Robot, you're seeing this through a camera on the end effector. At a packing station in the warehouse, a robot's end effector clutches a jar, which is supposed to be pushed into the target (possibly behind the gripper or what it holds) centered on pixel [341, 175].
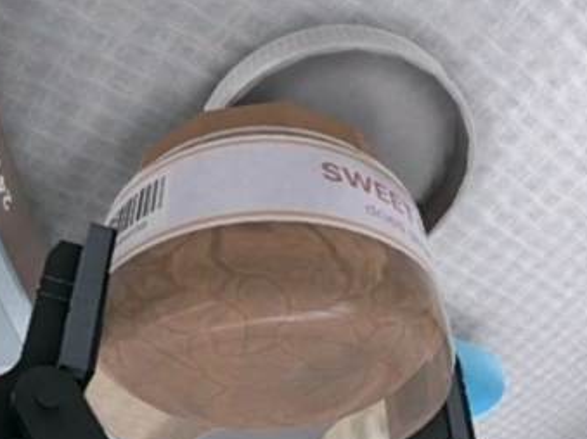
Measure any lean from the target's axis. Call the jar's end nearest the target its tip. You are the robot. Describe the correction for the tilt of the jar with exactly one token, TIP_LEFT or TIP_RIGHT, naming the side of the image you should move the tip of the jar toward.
TIP_LEFT

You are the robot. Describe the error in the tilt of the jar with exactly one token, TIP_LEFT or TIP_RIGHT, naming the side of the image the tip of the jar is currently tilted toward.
TIP_RIGHT

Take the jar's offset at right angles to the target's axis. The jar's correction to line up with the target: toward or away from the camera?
Toward

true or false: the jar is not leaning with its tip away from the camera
true

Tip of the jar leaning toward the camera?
Yes

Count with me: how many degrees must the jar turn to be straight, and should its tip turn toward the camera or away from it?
4 degrees, away from the camera.

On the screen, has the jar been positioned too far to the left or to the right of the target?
It has been positioned too far to the left.

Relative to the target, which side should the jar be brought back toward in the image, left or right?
Right

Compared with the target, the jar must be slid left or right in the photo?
Right
